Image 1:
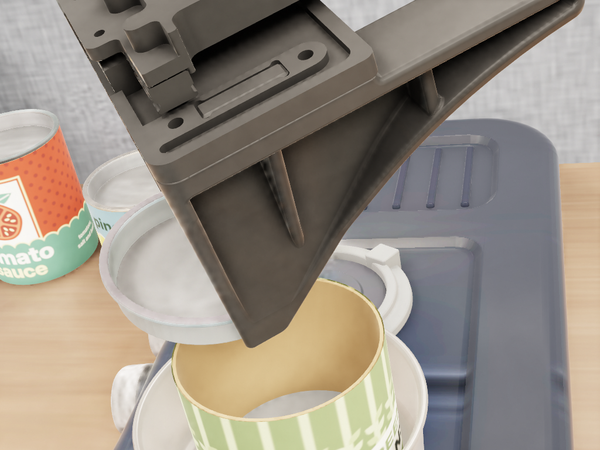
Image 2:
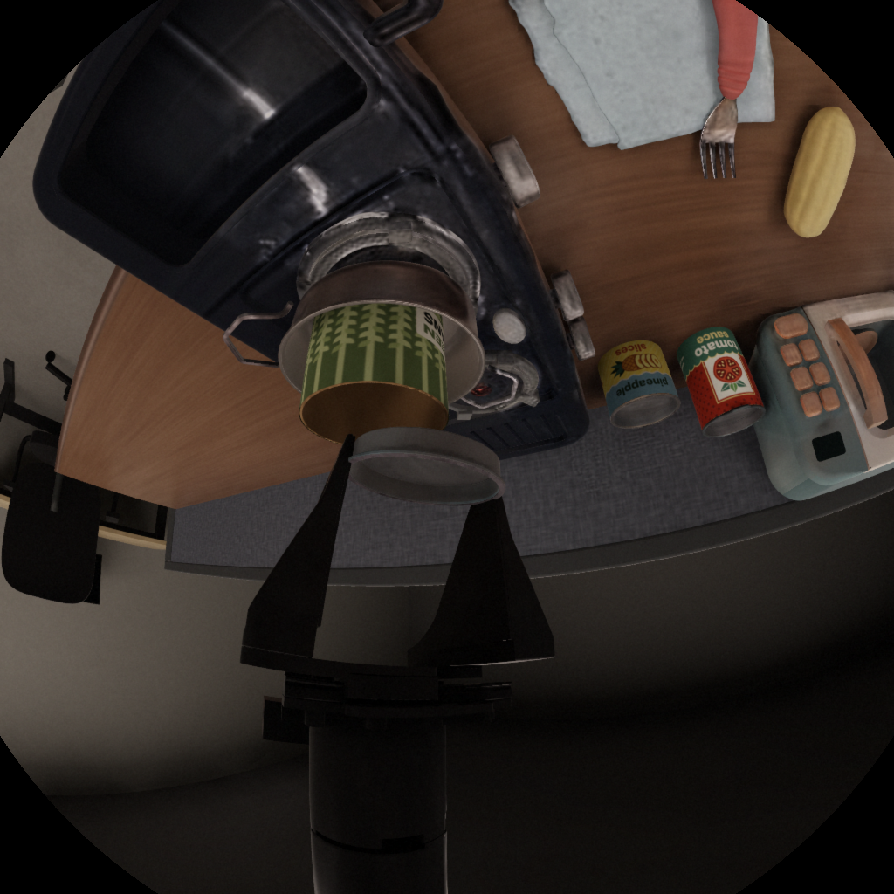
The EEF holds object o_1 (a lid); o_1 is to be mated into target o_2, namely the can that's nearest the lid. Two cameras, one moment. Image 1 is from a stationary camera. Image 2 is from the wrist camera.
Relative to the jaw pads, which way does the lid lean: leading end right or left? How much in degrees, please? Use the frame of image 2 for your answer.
0 degrees

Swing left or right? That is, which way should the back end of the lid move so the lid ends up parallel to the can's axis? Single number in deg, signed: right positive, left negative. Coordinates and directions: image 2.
9

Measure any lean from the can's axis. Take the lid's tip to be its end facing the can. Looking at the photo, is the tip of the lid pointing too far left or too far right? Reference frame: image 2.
It's pointing too far right.

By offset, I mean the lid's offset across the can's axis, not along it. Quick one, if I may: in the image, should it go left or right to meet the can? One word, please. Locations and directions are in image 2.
left

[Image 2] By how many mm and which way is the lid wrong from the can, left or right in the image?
21.7 mm right
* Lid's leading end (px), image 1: (213, 272)
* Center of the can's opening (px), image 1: (276, 342)
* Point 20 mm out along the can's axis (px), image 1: (264, 288)
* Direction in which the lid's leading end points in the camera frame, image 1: [0.06, 0.77, 0.64]
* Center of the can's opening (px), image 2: (373, 420)
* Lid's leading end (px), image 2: (426, 458)
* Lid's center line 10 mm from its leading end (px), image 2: (423, 482)
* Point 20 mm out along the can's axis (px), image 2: (372, 466)
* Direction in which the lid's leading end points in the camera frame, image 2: [0.11, -0.92, 0.38]
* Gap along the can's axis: 17.5 mm
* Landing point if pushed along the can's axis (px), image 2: (425, 419)
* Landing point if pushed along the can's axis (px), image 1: (226, 318)
